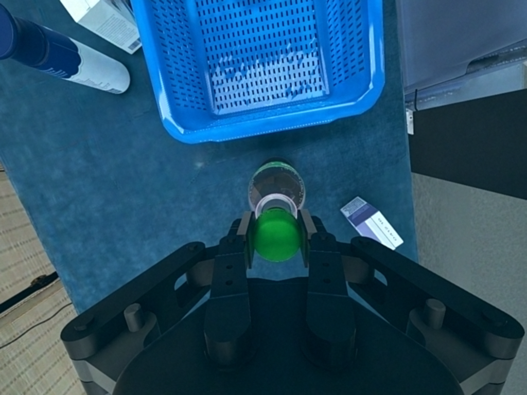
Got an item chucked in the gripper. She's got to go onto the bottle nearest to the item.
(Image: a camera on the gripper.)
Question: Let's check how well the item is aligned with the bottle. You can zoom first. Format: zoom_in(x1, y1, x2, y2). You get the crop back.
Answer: zoom_in(230, 170, 330, 270)
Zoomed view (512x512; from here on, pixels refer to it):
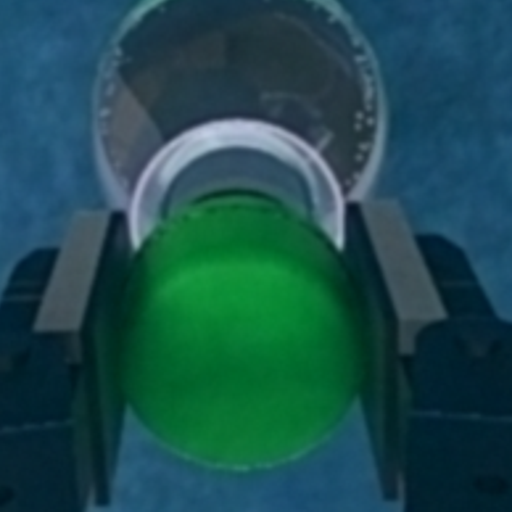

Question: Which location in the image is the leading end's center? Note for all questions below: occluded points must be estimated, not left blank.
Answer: (237, 303)

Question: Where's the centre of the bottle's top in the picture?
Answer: (237, 262)

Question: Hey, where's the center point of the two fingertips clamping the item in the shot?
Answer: (238, 291)

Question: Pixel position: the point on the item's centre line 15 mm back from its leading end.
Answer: (240, 359)

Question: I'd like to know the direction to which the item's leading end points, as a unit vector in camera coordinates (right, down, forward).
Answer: [0.03, -0.32, 0.95]

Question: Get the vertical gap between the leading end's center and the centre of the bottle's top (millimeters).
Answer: 11.1 mm

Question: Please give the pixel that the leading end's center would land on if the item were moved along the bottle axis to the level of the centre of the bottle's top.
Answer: (237, 273)

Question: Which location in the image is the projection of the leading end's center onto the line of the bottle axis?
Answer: (237, 291)

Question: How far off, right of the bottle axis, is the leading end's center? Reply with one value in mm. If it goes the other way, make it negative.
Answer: 0.0

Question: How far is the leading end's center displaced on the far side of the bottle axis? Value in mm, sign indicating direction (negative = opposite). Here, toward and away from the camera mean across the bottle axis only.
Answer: +1.6

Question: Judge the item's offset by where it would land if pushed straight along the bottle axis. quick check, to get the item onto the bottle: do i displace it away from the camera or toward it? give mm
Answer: toward the camera, 1.6 mm

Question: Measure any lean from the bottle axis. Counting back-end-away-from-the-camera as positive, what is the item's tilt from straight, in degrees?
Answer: 4 degrees

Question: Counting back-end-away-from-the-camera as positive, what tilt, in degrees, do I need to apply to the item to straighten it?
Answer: -4 degrees

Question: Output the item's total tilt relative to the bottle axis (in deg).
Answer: 4°
